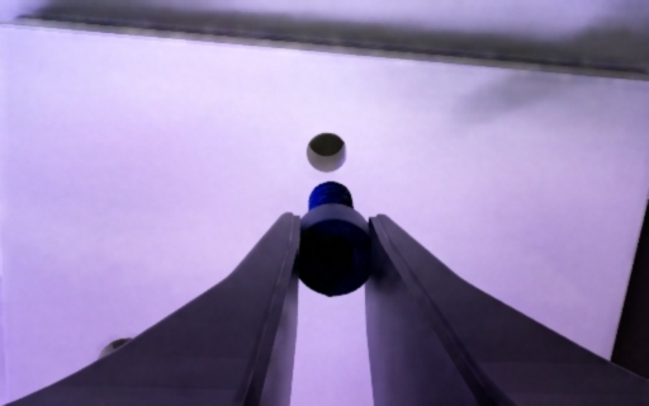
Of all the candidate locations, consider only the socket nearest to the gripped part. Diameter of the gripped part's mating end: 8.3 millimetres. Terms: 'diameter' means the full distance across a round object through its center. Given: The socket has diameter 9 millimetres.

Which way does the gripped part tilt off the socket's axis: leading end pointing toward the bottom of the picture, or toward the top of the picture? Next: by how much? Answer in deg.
0°
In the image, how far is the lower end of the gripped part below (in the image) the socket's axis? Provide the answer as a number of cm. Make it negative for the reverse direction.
+0.16
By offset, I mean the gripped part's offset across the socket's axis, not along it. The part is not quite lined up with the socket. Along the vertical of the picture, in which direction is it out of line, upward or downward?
Downward
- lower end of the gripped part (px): [330, 201]
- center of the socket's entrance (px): [327, 152]
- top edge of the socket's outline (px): [327, 132]
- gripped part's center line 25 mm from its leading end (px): [332, 251]
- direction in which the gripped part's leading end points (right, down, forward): [0.00, -0.32, 0.95]
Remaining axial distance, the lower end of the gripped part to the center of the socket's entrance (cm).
Unclear from nearly end-on: roughly 2.80 to 4.60 cm. A side view would help.
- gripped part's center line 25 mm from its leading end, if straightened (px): [333, 251]
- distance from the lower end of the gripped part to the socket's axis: 0.16 cm
